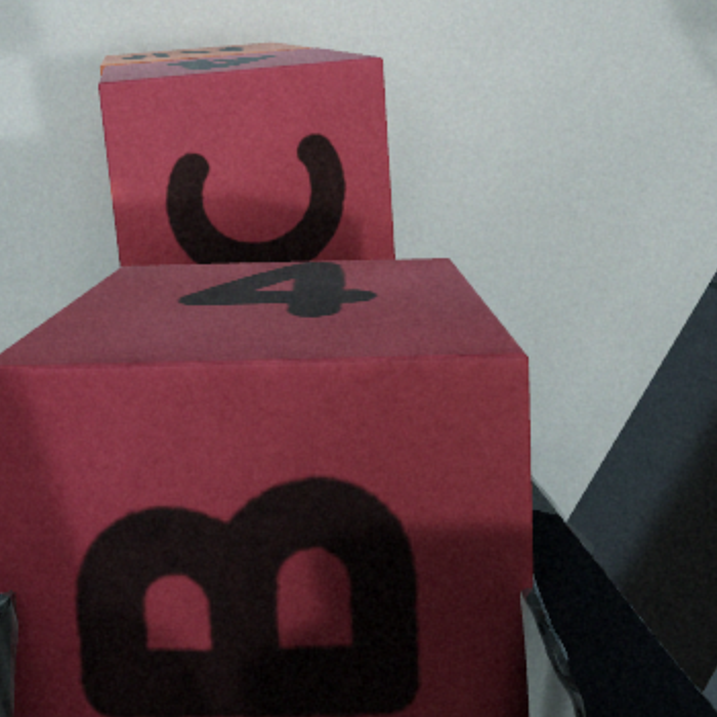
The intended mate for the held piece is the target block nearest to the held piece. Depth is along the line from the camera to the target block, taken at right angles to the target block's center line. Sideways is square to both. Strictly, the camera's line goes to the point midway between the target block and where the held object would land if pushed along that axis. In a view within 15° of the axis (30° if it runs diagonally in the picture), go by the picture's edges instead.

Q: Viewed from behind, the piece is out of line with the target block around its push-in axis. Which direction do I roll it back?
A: Counterclockwise
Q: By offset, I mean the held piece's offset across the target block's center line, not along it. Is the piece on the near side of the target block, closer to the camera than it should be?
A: No
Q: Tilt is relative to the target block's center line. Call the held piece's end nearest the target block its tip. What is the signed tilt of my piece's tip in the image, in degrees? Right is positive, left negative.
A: 10°
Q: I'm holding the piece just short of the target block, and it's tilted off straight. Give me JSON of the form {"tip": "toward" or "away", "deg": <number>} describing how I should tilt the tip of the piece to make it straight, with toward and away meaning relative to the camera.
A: {"tip": "toward", "deg": 12}
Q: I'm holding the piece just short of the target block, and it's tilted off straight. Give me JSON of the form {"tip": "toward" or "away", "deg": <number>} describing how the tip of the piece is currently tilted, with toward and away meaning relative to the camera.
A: {"tip": "away", "deg": 12}
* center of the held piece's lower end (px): [289, 424]
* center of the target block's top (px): [258, 210]
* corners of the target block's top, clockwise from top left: [96, 81], [384, 55], [401, 322], [130, 367]
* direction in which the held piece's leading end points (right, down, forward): [0.02, -0.04, 1.00]
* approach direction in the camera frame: [-0.23, -0.15, 0.96]
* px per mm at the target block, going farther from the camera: 5.4
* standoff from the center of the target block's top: 26 mm
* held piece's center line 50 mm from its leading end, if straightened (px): [394, 676]
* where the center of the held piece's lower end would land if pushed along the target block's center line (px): [262, 357]
